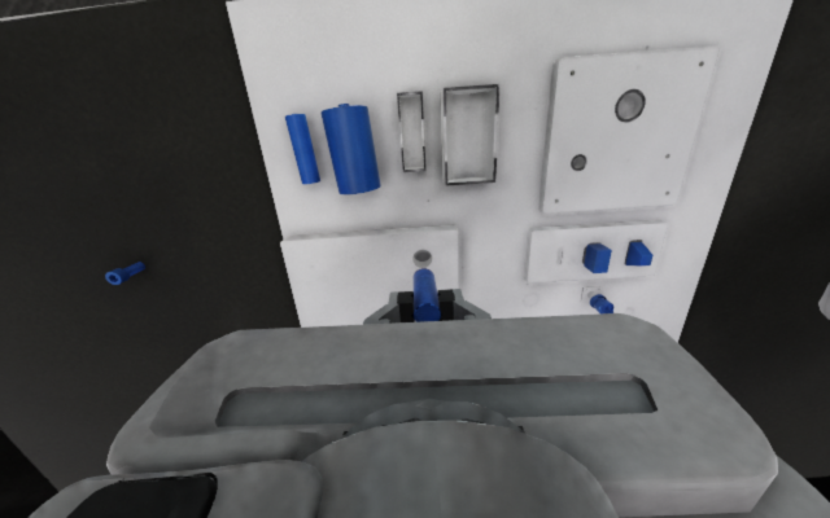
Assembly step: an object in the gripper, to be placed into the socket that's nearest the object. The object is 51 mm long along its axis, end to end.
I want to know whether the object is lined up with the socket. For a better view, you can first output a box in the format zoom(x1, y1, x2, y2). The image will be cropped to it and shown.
zoom(350, 200, 480, 330)
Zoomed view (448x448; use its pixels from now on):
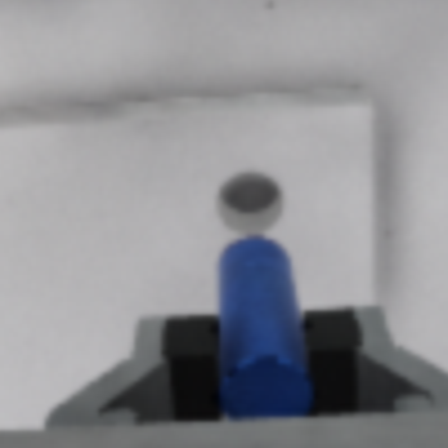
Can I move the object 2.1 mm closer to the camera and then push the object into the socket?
Not yet. That move goes the wrong way. Shift the object 2.1 mm farther from the camera. Then guide it straight in.
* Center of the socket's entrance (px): x=250, y=203
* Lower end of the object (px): x=254, y=268
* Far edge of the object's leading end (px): x=257, y=301
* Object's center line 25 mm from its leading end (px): x=259, y=324
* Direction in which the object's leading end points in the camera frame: [-0.01, -0.37, 0.93]
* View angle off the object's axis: 26 deg
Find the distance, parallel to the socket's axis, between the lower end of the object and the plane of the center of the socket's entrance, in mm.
Unclear at this size: about 25 to 52 mm. A closer look would settle it.
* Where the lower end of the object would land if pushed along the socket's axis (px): x=248, y=196
